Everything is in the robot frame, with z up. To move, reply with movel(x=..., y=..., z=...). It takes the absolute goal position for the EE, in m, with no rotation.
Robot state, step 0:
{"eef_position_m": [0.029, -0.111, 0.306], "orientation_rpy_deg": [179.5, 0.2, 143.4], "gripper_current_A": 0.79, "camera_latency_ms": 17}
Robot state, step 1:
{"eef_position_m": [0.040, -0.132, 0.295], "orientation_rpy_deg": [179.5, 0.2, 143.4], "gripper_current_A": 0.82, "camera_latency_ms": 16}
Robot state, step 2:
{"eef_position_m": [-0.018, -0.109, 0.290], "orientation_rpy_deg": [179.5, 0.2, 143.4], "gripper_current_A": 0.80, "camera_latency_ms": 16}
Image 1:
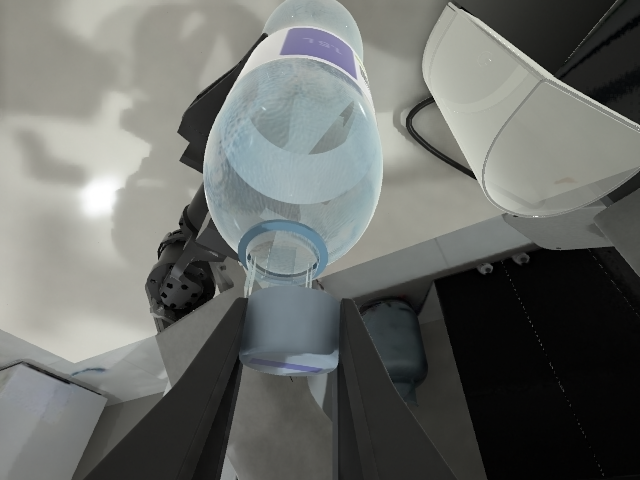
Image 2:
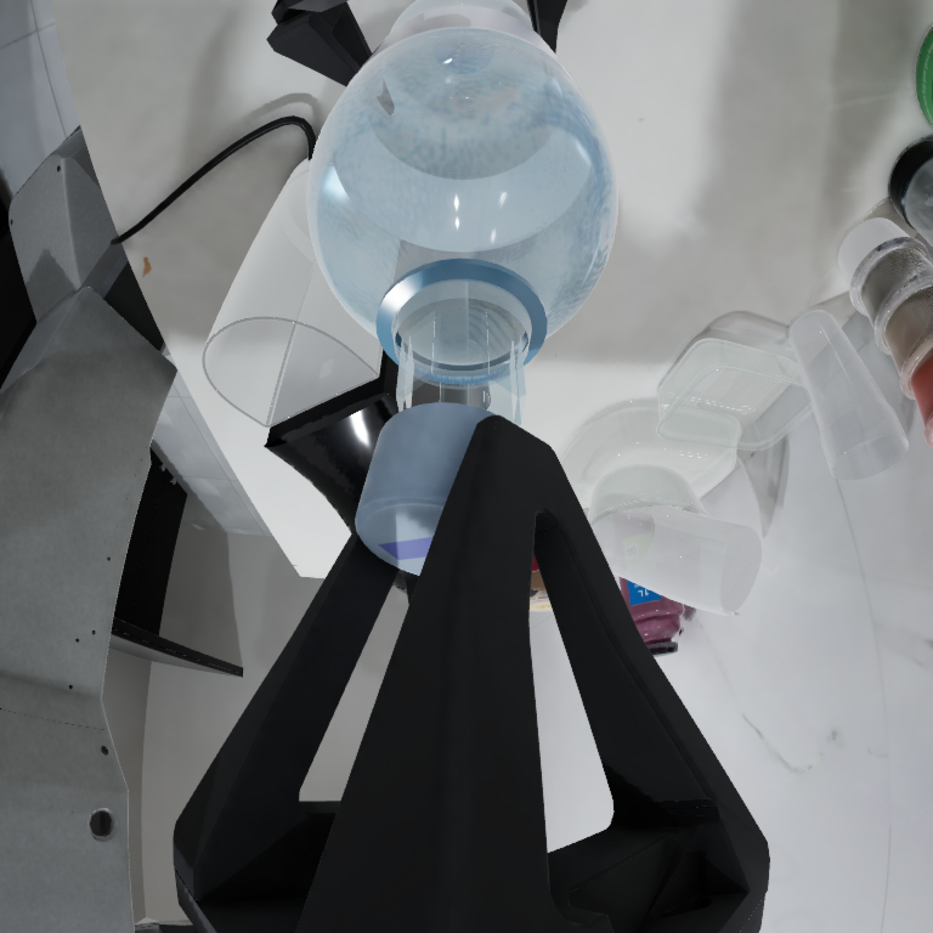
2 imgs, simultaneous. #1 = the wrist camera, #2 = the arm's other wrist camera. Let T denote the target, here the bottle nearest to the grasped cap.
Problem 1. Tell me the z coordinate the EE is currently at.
0.290 m

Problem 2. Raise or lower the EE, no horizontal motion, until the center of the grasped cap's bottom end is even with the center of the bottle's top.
movel(x=-0.018, y=-0.109, z=0.284)

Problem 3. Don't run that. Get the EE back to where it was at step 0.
movel(x=0.029, y=-0.111, z=0.306)
